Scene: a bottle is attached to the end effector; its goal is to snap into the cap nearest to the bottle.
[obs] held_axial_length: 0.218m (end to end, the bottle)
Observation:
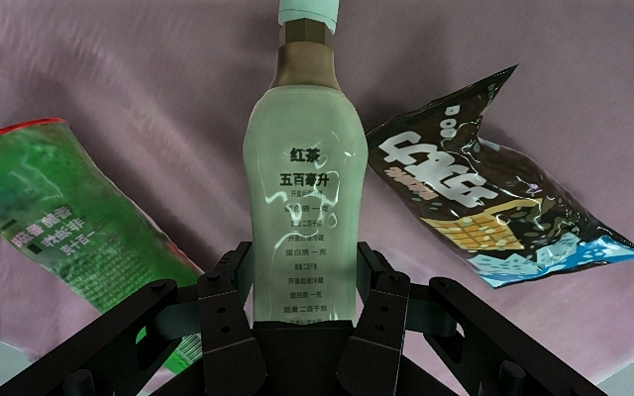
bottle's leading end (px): (305, 31)
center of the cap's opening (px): (306, 28)
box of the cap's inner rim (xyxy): [282, 20, 330, 34]
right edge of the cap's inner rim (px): (331, 32)
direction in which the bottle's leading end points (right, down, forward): [0.01, -0.99, -0.11]
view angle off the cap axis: 80°
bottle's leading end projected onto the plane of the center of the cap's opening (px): (306, 20)
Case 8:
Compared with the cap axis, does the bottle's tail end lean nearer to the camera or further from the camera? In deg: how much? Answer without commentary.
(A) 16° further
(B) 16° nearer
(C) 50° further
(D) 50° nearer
B
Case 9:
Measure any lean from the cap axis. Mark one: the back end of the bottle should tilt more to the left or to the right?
left
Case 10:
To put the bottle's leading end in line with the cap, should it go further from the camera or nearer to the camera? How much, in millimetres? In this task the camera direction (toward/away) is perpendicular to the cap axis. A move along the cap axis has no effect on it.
Unclear from this view: probably between 13.0 mm further and 24.0 mm further. I'd look again from closer, or from another side.
